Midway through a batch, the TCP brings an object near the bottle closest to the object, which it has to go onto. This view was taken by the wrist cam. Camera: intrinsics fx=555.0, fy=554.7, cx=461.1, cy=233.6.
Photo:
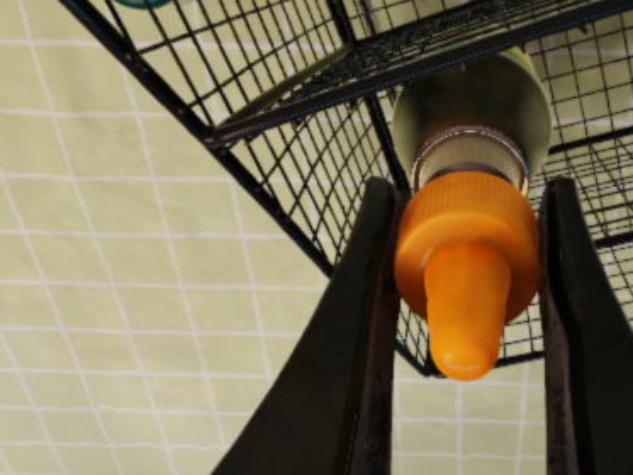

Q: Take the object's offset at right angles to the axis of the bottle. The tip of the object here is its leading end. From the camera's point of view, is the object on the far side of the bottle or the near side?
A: The far side
